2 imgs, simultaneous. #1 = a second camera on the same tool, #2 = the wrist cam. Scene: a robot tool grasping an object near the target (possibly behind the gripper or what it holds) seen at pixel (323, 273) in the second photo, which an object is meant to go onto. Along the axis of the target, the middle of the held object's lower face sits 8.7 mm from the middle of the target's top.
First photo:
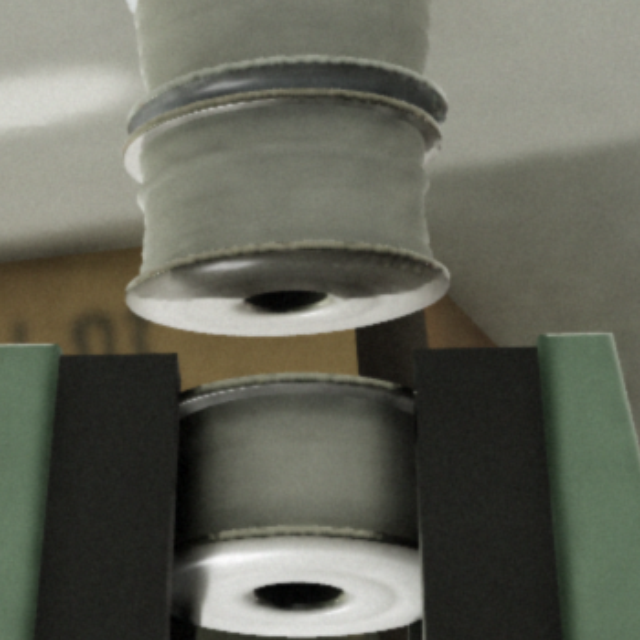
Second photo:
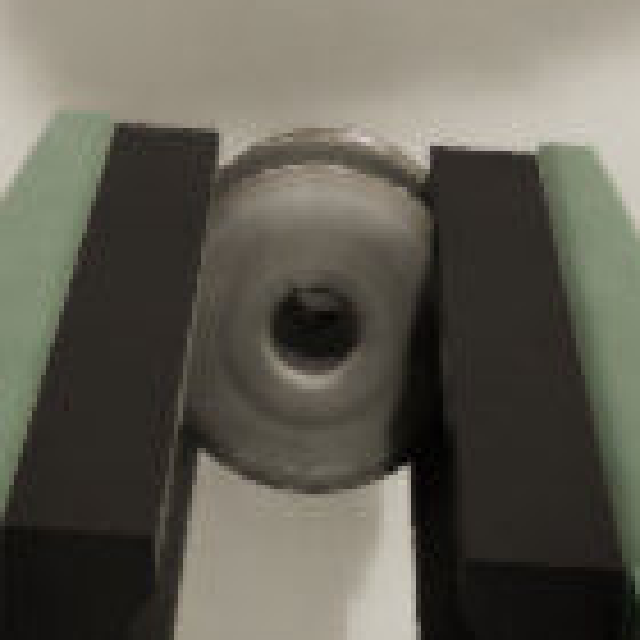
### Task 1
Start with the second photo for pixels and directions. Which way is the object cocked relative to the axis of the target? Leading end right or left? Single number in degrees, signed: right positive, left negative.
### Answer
-1.2

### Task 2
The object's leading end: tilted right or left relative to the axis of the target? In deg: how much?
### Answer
Left, 1.2°

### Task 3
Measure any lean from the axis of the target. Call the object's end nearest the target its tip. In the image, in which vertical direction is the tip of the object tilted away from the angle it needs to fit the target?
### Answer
Up

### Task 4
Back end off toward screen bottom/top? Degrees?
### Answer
Toward screen bottom, 11.9°

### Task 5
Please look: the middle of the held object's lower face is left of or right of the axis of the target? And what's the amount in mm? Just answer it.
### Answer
0 mm
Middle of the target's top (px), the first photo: (286, 305)
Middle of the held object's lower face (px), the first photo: (298, 430)
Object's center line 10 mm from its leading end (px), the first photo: (298, 572)
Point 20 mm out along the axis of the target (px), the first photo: (299, 598)
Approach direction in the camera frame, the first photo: [-0.03, -0.99, 0.15]
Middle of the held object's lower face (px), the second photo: (314, 286)
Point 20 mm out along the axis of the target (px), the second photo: (317, 286)
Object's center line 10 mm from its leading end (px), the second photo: (314, 325)
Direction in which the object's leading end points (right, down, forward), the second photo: [0.01, -0.02, 1.00]
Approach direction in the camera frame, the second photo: [0.03, 0.19, 0.98]
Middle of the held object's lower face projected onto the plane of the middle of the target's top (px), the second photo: (317, 280)
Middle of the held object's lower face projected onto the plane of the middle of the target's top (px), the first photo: (293, 303)

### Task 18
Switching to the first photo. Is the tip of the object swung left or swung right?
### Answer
It's swung right.
